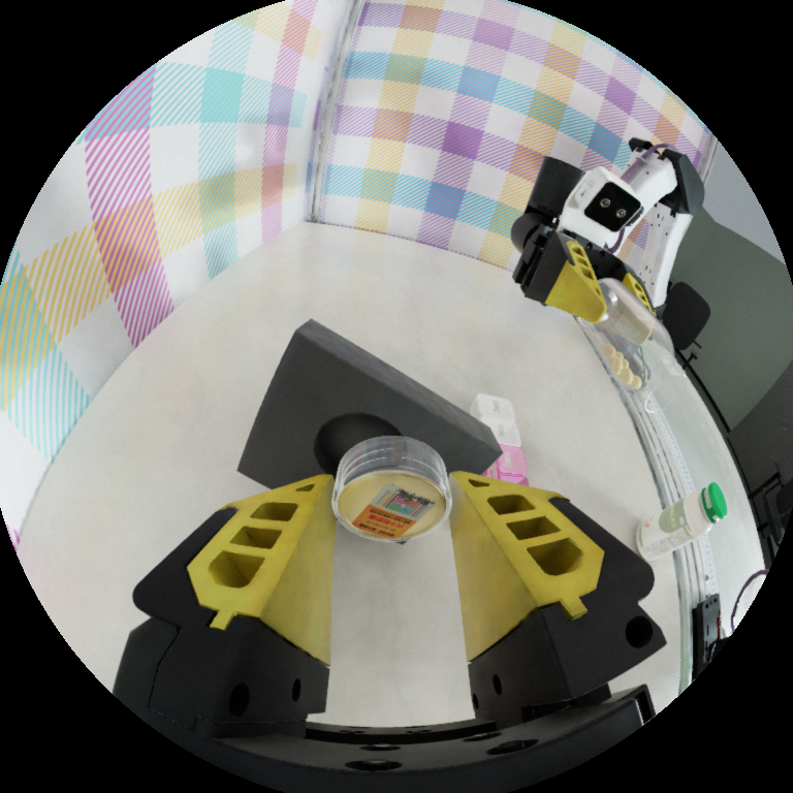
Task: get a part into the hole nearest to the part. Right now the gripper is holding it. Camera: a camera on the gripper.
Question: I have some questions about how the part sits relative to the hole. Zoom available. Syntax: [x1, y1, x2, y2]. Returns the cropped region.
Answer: [250, 310, 550, 610]
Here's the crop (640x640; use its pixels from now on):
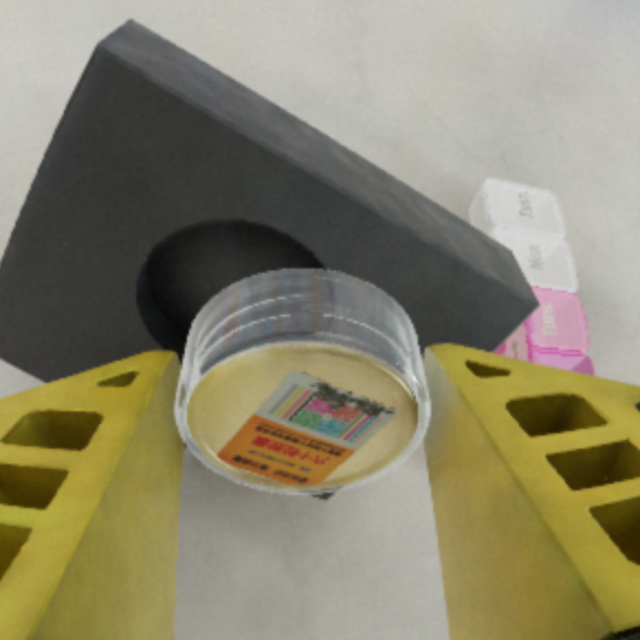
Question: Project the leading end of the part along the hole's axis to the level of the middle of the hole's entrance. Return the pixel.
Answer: [302, 293]
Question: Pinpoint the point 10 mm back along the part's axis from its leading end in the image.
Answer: [302, 404]
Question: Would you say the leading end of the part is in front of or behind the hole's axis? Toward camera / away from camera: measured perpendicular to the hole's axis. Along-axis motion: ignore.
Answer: in front
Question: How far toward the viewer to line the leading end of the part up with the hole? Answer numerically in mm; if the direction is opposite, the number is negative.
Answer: -4.5
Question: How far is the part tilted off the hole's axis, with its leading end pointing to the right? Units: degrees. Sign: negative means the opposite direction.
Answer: 0
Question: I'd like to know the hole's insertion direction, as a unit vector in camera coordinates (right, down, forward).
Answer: [-0.02, -0.45, 0.89]
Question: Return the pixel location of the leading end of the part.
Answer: [302, 359]
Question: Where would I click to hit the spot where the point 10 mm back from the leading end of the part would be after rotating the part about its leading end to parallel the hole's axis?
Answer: [302, 403]
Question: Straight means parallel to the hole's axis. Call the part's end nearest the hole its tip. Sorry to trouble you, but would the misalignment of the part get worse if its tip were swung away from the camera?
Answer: No
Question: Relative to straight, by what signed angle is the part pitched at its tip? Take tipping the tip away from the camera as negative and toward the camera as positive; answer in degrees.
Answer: +2°
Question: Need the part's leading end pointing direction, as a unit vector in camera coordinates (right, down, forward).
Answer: [-0.02, -0.47, 0.88]
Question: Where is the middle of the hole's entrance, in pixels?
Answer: [234, 306]
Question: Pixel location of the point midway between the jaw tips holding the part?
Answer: [300, 371]
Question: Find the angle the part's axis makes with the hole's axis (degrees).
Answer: 2
